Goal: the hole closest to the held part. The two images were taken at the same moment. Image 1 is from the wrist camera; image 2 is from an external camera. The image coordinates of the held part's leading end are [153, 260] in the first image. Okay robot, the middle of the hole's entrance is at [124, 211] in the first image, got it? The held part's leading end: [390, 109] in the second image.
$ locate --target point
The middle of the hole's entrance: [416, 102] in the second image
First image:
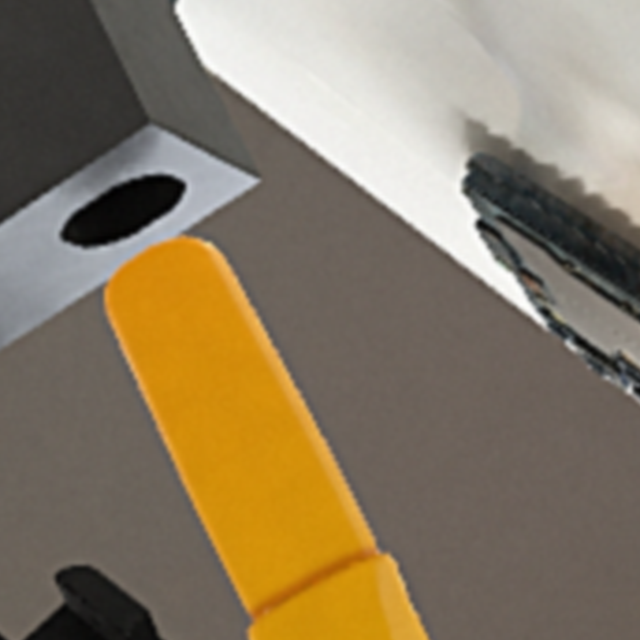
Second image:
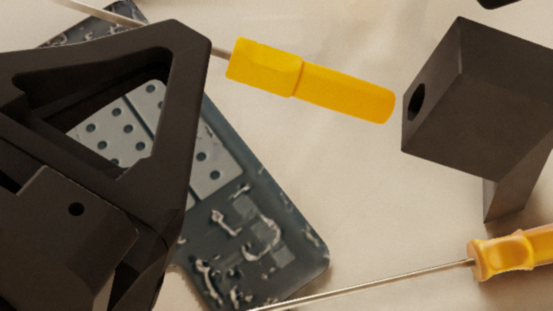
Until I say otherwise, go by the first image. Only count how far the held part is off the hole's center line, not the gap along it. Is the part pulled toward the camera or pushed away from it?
pulled

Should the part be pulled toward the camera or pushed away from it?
pushed

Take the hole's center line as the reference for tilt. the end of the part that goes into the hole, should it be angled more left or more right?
right

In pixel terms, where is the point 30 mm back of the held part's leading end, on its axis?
[314, 580]

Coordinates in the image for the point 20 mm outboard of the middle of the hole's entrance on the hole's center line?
[213, 403]

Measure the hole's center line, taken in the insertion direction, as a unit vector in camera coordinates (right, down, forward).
[-0.42, -0.81, 0.41]

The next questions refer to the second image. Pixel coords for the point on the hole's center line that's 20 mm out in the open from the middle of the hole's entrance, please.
[356, 82]

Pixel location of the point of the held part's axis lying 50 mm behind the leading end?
[234, 58]

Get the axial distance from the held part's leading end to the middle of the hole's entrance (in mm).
7 mm

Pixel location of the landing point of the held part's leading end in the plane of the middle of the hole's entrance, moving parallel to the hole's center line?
[412, 116]

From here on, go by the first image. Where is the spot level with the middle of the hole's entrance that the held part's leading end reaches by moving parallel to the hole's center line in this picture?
[120, 191]

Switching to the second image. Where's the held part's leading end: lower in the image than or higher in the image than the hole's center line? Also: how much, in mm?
lower, 4 mm

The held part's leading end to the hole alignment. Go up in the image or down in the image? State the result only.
up
